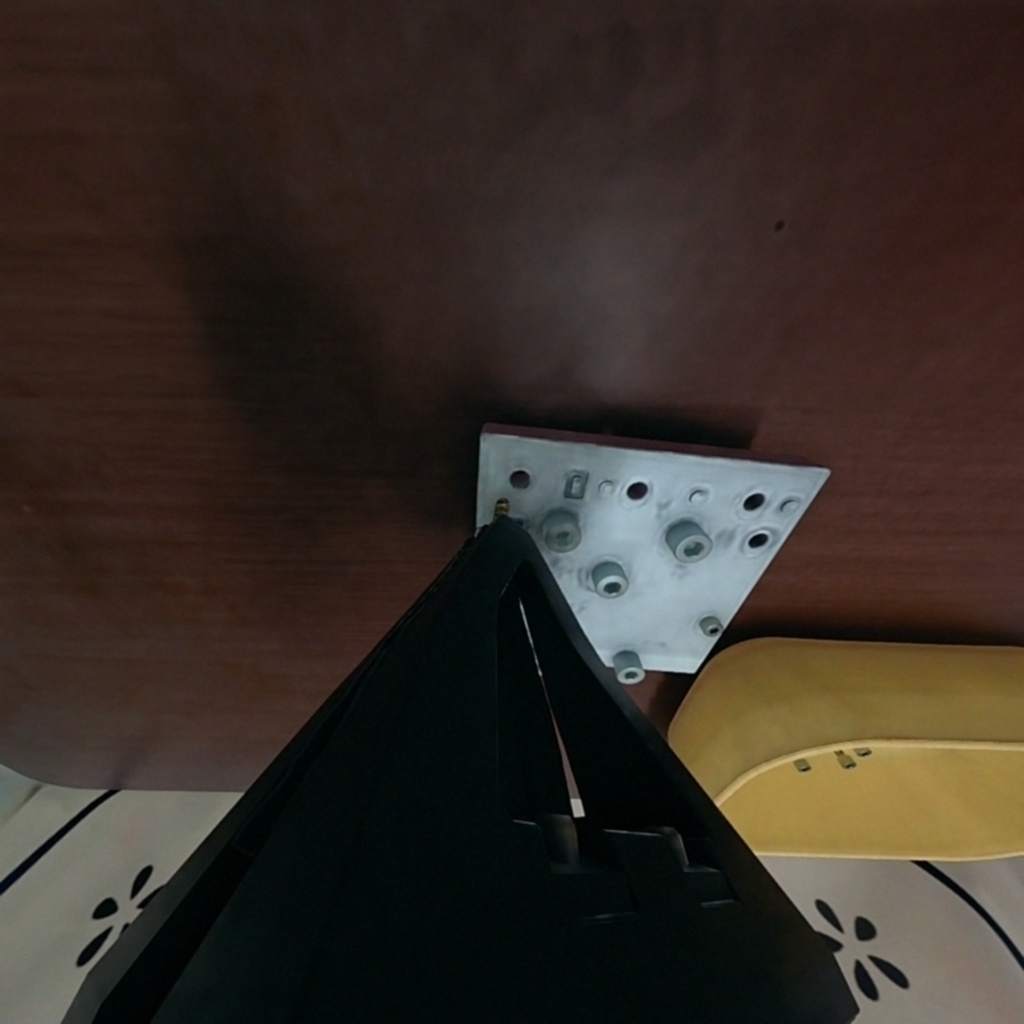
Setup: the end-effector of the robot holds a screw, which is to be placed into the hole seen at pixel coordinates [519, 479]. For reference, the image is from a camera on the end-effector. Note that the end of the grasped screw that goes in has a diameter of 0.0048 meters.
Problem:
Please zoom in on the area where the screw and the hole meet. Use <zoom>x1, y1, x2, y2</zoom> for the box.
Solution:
<zoom>440, 450, 540, 550</zoom>
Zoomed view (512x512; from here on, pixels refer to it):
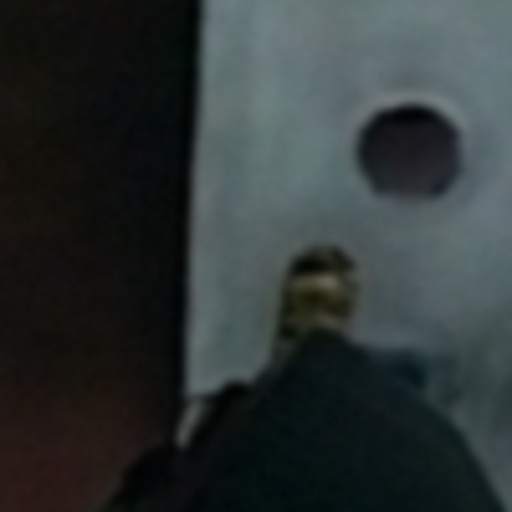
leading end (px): [322, 266]
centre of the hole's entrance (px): [409, 153]
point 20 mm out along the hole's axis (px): [412, 316]
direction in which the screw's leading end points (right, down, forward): [0.06, -0.59, 0.80]
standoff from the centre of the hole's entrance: 0.8 mm
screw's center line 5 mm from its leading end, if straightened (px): [320, 305]
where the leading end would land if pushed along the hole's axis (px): [323, 260]

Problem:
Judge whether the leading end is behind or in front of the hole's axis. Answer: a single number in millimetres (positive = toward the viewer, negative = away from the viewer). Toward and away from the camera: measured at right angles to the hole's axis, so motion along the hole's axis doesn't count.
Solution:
-8.0

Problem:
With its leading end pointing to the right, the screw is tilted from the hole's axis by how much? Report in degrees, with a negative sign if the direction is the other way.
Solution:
+3

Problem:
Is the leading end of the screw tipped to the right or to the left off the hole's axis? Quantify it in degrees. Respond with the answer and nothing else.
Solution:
3° right
